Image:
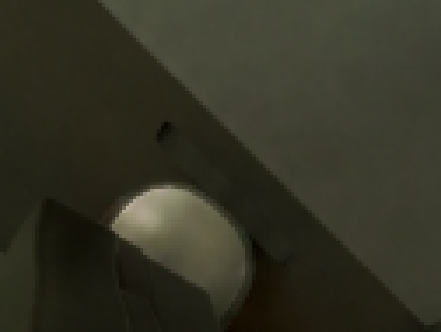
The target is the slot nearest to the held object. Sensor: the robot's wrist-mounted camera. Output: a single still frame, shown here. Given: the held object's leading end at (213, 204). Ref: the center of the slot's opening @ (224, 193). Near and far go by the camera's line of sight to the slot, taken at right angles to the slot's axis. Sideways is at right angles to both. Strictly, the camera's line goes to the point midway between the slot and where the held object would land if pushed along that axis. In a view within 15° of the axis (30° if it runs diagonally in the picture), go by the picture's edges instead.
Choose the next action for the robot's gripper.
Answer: Tilt the held object's tail end 10° up in the image, pivoting on its leading end. Turn it 8° counterclockwise, as seen from its tail end. Shift the held object 2 mm away from the camera. Then push it straight in.
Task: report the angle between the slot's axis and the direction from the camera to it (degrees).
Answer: 70
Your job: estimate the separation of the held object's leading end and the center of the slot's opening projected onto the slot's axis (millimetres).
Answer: 2
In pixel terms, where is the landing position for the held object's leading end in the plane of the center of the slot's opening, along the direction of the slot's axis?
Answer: (231, 187)
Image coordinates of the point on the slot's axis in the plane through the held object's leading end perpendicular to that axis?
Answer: (206, 210)
